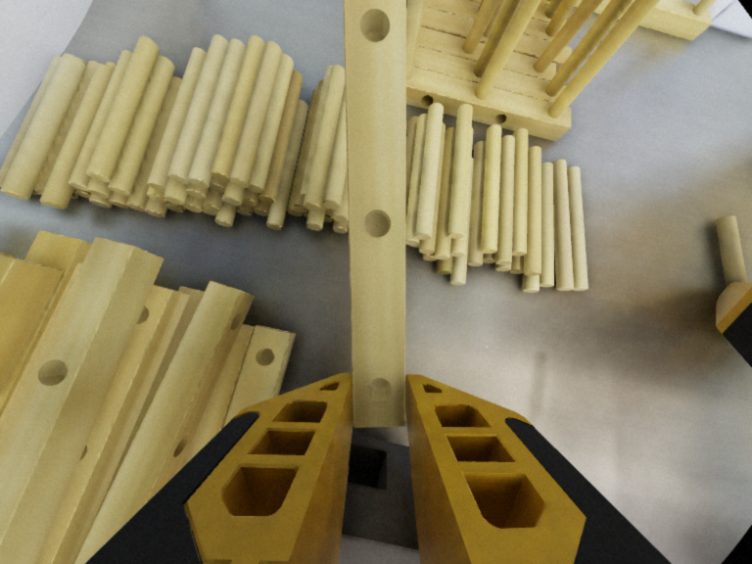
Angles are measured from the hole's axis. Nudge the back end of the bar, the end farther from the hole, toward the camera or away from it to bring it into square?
Toward the camera

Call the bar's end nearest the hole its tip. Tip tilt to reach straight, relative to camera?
8° away from the camera.

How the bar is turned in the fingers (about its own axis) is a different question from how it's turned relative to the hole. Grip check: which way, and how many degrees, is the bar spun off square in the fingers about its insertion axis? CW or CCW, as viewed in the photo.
CCW 2°

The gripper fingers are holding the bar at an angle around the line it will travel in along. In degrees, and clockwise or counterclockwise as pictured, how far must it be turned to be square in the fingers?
2 degrees, clockwise

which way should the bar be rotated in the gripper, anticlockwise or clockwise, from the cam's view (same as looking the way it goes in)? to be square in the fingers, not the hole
clockwise

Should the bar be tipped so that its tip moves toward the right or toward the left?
Its tip should move toward the left.

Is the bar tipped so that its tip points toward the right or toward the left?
Its tip points toward the right.

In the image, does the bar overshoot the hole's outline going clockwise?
No.

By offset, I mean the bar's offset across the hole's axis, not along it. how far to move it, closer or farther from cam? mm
closer, 2.7 mm

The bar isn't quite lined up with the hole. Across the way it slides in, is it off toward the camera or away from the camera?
away
